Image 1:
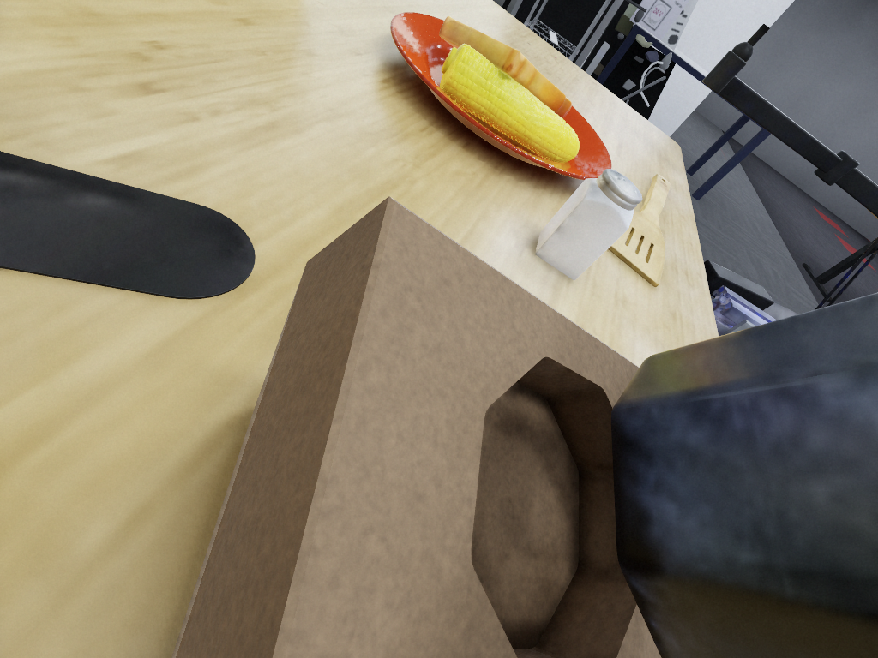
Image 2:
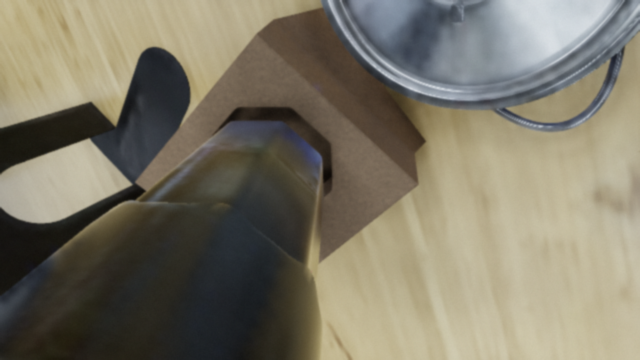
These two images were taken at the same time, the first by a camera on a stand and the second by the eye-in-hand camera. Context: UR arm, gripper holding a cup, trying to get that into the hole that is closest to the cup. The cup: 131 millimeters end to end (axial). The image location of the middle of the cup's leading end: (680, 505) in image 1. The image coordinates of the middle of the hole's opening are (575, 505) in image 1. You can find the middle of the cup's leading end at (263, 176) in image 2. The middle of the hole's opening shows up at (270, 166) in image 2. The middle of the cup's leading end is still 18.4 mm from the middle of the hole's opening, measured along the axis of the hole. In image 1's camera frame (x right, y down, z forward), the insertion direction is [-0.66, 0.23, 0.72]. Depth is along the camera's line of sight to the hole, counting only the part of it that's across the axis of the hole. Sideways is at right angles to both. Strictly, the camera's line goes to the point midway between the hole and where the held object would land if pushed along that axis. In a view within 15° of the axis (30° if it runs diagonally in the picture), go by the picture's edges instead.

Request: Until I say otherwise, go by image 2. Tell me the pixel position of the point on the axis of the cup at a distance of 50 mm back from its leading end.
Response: (228, 245)
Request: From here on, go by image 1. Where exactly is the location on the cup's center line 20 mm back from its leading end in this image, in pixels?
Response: (824, 512)
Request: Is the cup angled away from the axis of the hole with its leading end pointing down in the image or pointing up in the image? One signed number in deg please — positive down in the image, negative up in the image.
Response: +0.9
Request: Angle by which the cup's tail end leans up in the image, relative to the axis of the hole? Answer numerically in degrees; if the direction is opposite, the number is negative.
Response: +0.9
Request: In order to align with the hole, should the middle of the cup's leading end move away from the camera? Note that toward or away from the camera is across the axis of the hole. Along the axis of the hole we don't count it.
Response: No
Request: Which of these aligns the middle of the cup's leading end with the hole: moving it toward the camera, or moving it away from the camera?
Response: Toward
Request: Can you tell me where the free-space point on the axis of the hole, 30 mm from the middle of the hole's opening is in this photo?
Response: (749, 519)
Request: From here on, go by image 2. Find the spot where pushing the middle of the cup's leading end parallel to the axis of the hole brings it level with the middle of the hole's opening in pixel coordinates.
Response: (273, 157)
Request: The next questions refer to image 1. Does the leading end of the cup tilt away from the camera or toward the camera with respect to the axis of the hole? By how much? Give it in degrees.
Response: Toward, 0.8°
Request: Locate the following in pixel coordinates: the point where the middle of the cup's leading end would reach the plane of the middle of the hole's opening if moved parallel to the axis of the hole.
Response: (587, 499)
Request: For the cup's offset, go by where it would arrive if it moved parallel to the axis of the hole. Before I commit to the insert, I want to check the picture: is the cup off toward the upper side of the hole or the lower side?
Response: It's off toward the upper side in the picture.
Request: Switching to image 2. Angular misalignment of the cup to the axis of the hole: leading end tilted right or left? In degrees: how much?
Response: Right, 0.7°
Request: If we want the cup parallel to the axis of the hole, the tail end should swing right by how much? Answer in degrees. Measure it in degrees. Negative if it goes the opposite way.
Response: +0.7
